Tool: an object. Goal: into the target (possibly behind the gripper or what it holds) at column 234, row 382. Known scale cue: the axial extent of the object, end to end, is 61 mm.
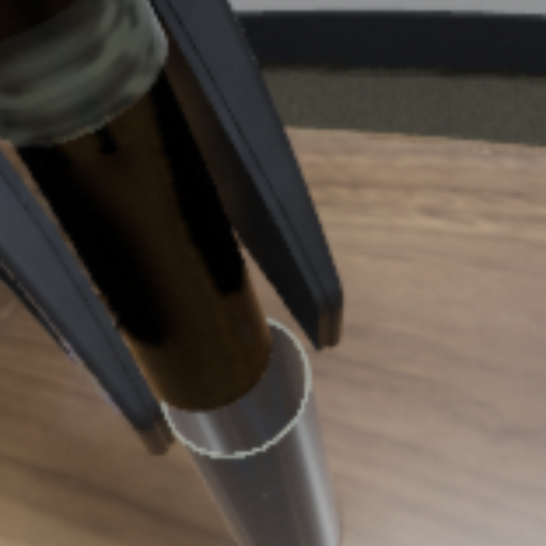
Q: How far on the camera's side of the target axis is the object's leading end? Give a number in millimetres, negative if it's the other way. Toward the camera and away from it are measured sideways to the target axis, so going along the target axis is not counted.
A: -2.4

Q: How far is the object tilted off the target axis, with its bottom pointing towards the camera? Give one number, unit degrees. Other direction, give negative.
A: 9.8

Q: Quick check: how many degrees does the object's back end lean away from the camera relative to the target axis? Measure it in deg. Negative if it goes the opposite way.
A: 9.8
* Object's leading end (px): [209, 357]
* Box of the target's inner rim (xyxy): [164, 316, 305, 452]
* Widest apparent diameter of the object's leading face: 132 px
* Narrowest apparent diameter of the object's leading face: 102 px
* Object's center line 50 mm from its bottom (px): [30, 5]
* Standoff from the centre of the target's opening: 3.8 mm
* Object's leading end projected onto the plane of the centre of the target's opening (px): [216, 372]
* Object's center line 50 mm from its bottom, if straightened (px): [54, 56]
